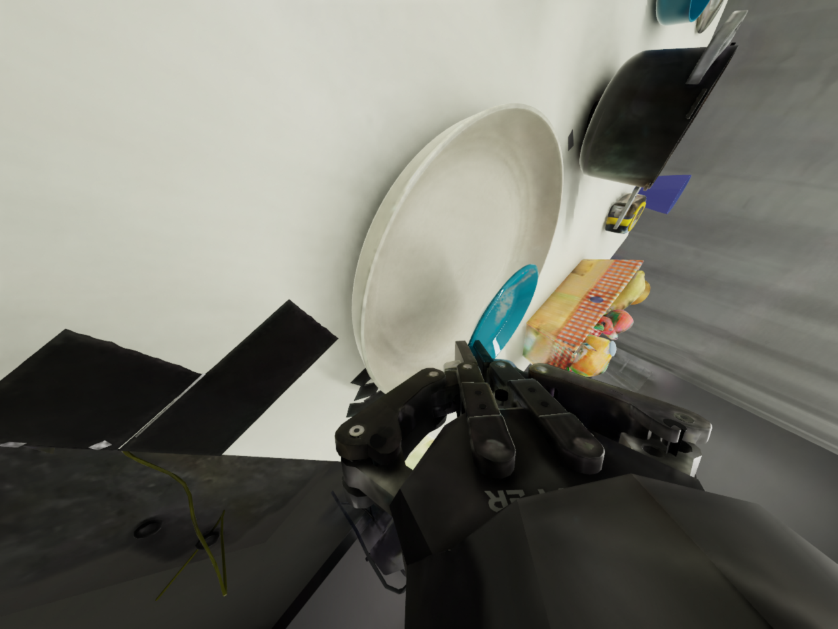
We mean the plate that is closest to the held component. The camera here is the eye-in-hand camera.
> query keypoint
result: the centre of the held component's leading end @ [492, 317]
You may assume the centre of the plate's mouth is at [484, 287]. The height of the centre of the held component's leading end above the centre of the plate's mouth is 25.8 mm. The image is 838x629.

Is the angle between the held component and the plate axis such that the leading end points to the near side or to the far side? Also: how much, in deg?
5° to the near side
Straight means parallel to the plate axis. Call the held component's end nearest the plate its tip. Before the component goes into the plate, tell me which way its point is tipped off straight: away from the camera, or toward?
Toward
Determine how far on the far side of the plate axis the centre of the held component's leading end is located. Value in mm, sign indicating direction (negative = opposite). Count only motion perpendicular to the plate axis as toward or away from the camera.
-13.6
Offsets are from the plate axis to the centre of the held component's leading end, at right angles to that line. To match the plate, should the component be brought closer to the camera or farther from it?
Farther
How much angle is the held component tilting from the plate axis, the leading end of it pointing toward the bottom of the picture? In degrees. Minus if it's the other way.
-1
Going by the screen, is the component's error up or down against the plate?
The error is down on the screen.
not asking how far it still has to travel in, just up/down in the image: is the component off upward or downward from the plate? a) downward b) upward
a
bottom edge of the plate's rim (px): [422, 398]
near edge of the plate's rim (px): [389, 228]
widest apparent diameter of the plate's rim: 315 px
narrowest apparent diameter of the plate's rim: 154 px
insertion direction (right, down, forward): [-0.66, -0.46, 0.59]
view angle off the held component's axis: 73°
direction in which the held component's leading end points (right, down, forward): [-0.70, -0.49, 0.52]
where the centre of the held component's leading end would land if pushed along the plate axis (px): [467, 303]
